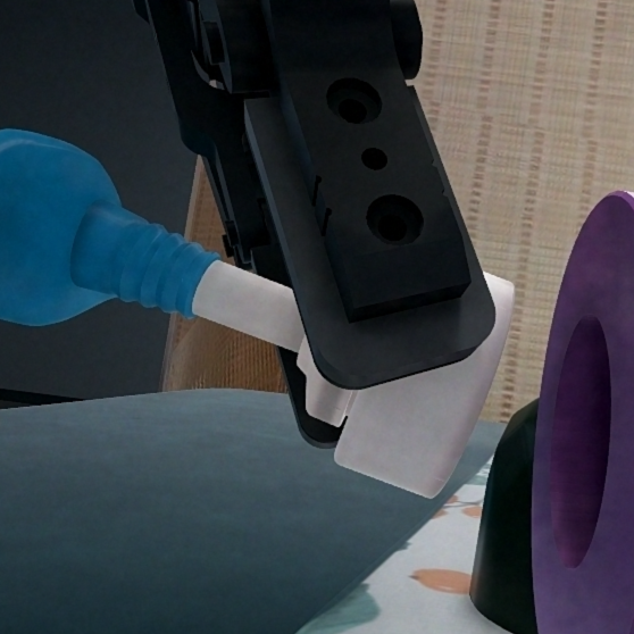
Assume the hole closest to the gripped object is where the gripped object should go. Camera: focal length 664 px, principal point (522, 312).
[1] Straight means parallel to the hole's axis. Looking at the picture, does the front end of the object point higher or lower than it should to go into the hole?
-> lower

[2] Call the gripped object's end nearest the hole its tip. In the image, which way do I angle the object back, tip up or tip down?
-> Tip up

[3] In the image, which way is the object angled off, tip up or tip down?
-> Tip down

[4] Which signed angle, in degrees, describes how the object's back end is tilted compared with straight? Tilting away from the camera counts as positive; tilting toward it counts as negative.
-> -5°

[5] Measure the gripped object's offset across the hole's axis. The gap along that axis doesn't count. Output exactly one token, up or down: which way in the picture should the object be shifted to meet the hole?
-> down

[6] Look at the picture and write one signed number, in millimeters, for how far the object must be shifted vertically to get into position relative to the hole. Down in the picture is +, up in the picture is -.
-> +5.7 mm

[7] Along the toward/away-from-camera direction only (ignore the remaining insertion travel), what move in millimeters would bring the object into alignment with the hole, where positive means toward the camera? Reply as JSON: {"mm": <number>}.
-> {"mm": 4.6}

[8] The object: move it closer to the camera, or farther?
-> Closer

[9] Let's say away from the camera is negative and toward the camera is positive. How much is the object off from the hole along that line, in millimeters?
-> -4.6 mm
